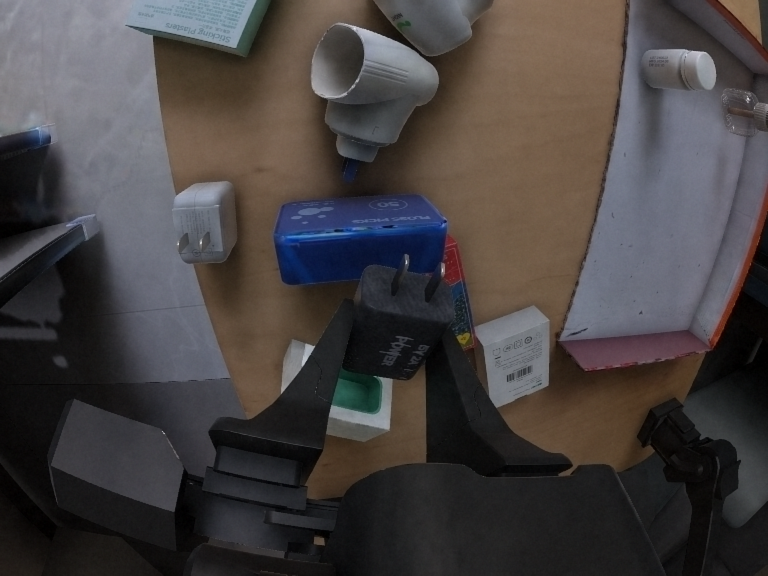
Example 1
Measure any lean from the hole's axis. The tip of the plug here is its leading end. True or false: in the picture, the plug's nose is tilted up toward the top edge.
False
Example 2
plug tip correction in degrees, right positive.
-11
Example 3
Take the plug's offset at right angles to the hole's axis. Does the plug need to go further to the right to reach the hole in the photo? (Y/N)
Y
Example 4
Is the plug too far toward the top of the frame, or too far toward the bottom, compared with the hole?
Too far toward the bottom
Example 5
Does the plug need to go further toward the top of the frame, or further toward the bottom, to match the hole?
Further toward the top
